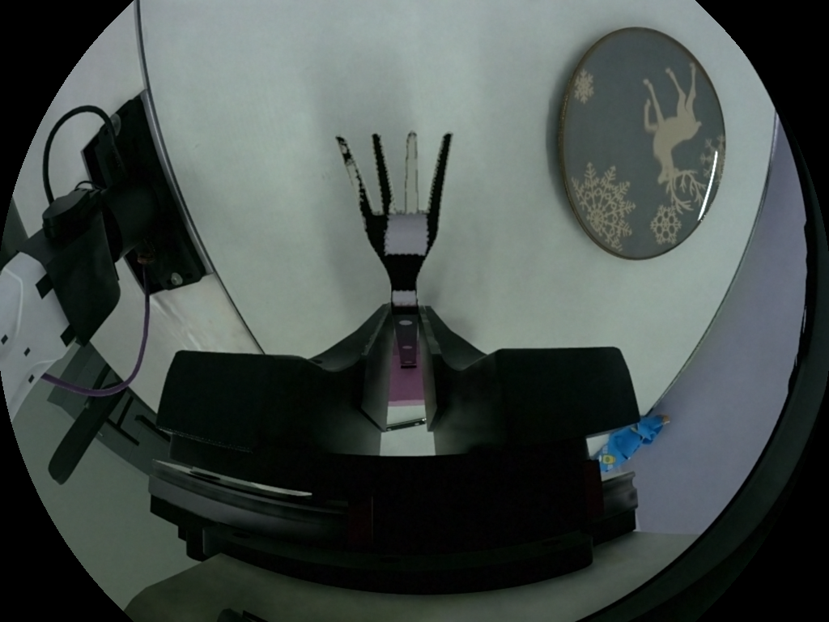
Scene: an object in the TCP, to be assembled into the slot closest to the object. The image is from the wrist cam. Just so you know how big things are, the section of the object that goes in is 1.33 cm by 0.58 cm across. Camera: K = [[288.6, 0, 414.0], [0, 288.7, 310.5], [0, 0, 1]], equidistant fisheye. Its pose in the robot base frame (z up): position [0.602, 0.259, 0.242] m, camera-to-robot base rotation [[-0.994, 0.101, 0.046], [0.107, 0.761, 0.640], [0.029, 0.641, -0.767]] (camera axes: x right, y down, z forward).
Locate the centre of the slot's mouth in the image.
(408, 364)
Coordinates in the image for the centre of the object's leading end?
(408, 362)
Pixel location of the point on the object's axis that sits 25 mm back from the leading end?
(408, 355)
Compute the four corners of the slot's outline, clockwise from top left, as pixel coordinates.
(399, 360), (416, 359), (417, 367), (399, 368)
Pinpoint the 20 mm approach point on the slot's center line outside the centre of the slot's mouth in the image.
(407, 357)
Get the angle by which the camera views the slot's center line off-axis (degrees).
15
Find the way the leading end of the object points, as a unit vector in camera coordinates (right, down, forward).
[-0.01, 0.38, 0.92]
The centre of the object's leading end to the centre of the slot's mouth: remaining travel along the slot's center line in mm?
Unclear at this size: roughly 0 to 6 mm. A closer look would settle it.
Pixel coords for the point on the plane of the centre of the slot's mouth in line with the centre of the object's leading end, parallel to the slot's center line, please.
(408, 362)
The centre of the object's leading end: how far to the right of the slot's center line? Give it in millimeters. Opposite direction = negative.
0.5
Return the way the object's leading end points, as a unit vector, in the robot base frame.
[0.09, 0.88, -0.47]
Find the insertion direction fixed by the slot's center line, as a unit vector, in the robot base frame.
[0.08, 0.91, -0.41]
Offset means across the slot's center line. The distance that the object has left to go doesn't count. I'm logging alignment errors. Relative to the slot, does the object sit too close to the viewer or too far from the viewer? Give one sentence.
It sits too far from the viewer.
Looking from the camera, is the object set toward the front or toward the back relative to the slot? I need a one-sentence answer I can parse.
It is set toward the back.
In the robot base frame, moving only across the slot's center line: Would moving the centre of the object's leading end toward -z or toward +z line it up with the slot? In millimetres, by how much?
1.6 mm +z
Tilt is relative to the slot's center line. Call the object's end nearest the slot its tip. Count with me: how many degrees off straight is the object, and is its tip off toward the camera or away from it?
3 degrees, away from the camera.
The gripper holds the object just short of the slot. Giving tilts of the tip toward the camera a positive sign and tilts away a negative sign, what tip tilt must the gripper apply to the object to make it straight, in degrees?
+3°
